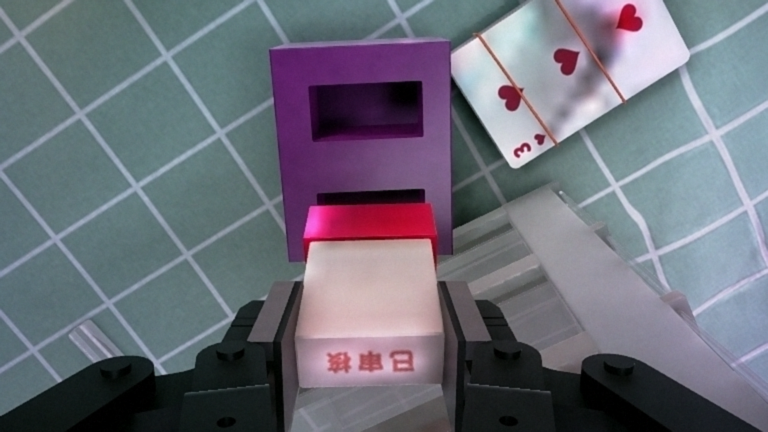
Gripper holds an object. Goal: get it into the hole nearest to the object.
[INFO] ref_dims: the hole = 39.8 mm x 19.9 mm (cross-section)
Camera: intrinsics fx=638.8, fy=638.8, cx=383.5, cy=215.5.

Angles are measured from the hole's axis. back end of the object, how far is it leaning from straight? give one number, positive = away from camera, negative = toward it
+9°

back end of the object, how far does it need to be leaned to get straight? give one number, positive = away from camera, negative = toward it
-9°

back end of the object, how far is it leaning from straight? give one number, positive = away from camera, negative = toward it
+9°

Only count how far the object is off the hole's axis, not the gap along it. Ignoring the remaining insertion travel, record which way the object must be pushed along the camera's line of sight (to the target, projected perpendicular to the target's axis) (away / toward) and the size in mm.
Away, 7 mm

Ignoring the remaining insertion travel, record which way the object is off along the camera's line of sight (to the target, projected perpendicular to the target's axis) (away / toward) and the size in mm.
Toward, 7 mm

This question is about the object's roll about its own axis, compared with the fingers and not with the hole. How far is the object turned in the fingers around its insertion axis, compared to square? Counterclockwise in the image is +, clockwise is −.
2°
